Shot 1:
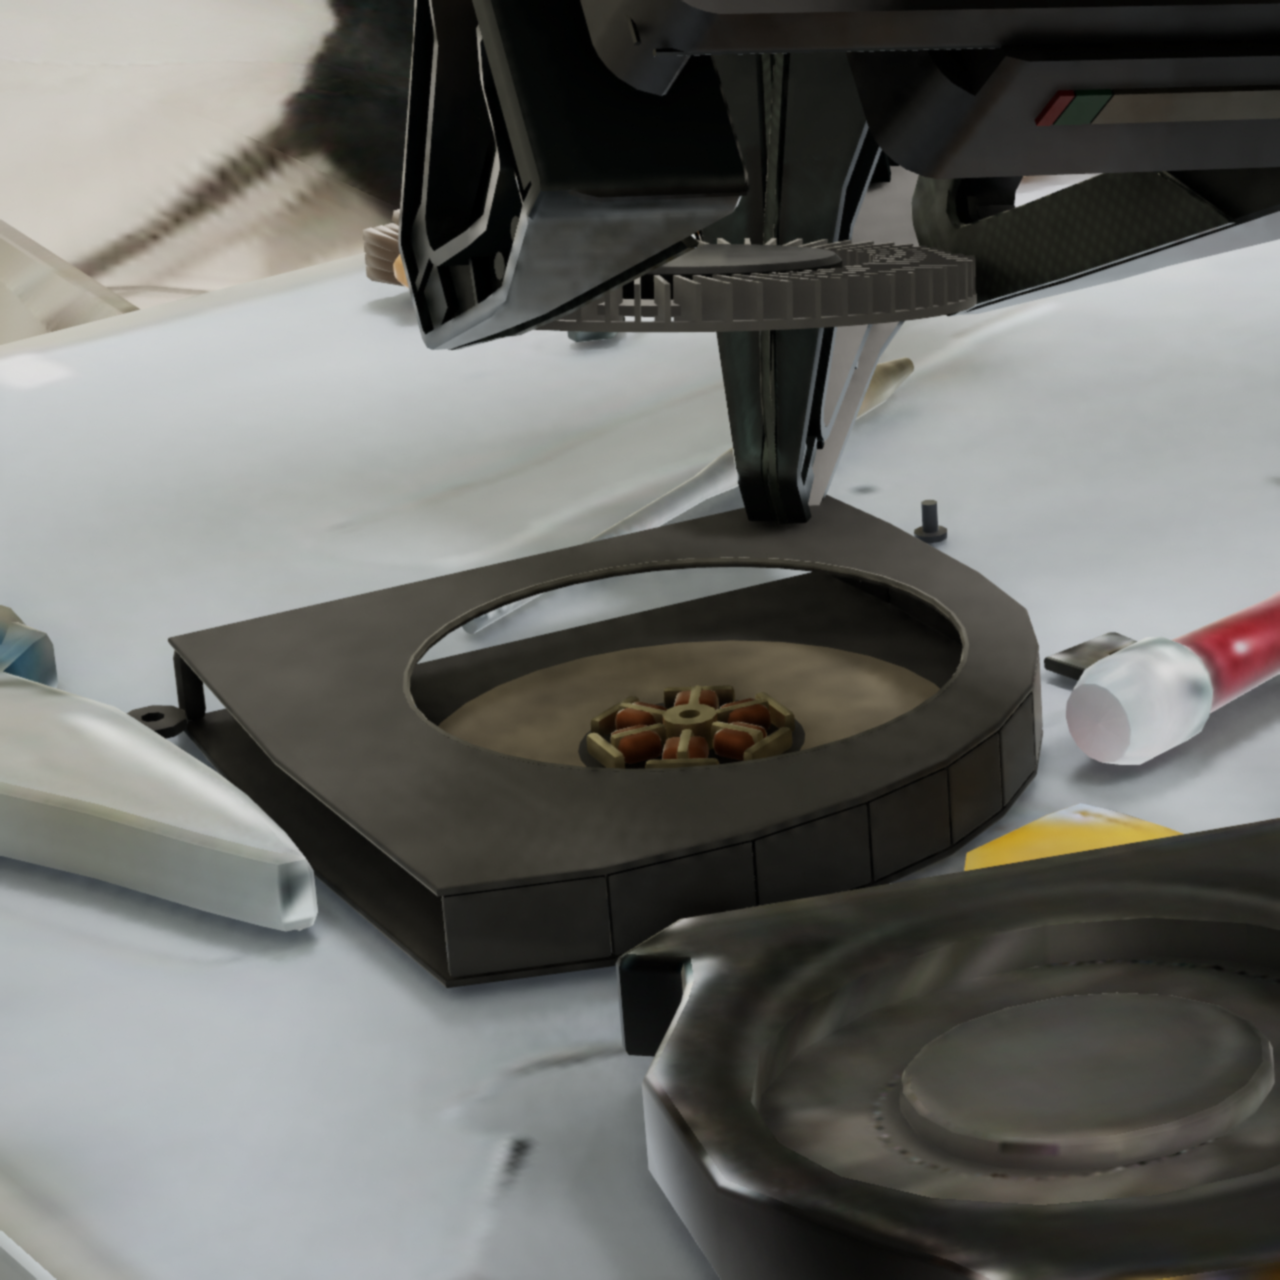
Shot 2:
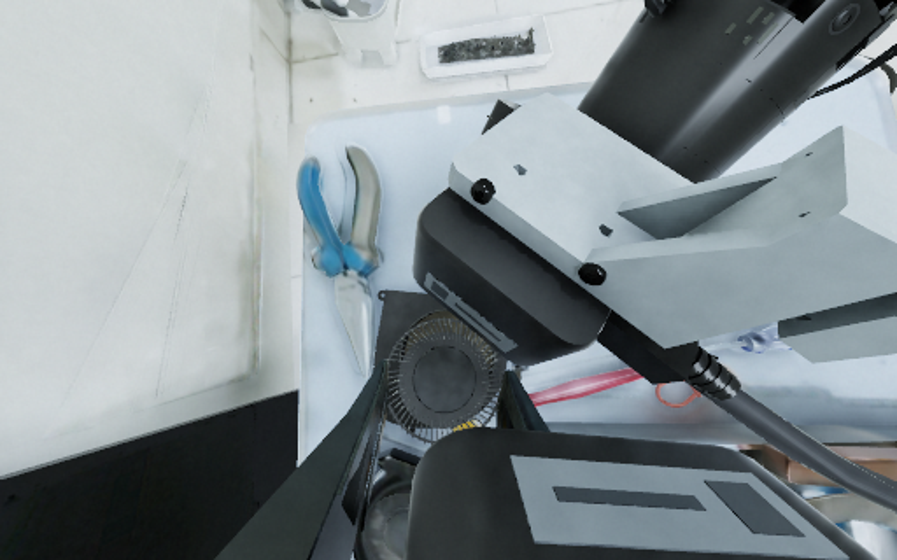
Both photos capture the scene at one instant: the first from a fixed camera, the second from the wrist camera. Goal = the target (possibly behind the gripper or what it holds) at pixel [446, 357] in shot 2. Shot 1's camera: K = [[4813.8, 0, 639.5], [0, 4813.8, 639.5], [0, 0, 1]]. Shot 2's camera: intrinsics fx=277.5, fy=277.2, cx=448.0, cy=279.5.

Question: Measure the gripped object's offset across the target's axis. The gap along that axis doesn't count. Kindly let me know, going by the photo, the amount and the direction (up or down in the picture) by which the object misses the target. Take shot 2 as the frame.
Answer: Down, 3.3 mm

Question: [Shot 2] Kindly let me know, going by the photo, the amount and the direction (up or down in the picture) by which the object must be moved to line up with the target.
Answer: Up, 3.3 mm

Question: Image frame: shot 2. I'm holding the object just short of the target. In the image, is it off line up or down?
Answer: down

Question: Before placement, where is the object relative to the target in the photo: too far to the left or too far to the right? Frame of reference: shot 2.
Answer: It's too far to the right.

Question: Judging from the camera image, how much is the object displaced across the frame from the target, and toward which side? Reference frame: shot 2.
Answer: 2.6 mm toward the right

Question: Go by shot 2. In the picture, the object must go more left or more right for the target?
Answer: More left

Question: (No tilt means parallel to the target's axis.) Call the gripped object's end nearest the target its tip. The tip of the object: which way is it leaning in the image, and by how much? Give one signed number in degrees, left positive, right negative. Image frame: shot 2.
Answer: 9°

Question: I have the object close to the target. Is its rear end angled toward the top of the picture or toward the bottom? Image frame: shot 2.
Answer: Top

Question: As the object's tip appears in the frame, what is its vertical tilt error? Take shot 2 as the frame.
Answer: Tip tilted down

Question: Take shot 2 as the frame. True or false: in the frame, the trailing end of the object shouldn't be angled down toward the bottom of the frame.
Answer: False
